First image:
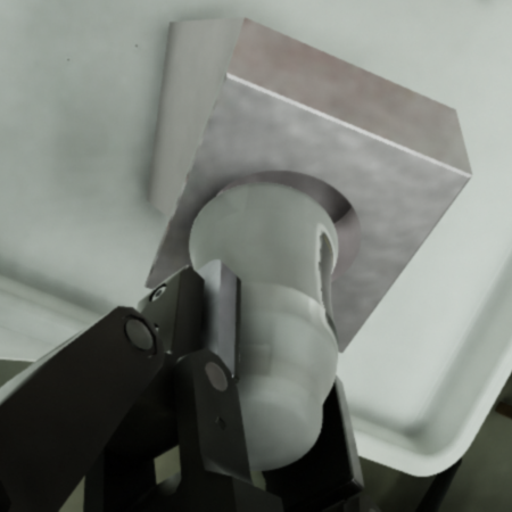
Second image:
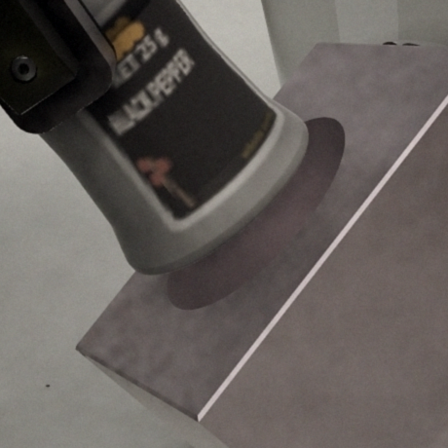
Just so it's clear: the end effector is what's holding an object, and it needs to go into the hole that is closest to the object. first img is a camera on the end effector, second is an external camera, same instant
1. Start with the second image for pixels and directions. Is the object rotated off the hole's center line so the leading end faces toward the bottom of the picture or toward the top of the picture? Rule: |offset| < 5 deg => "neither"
down
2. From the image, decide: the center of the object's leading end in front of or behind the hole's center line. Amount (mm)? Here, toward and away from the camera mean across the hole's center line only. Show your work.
The second image: leading end at (220, 198), hole at (253, 212)
The first image: leading end at (264, 246), hole at (282, 236)
Let g be the gap along the axis, d the offset away from the second image's camera, and s the offset downward in the second image
s ≈ 2.4 mm
In the second image it looks 6.8 mm out along the axis: 0.93 g + 0.36 d = 6.8
In the first image it looks -5.1 mm across the axis (right is positive): -0.89 d - 0.45 s = -5.1
Solving: g = 5.6 mm, d = 4.5 mm
Final answer: behind, 4.5 mm
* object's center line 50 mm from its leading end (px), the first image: (258, 365)
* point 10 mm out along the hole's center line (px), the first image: (279, 257)
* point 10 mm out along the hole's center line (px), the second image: (217, 179)
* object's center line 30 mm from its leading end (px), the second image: (124, 86)
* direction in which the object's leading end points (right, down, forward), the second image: [0.63, 0.71, 0.32]
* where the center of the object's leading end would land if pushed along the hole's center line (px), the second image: (239, 215)
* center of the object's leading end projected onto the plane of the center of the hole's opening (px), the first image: (266, 234)
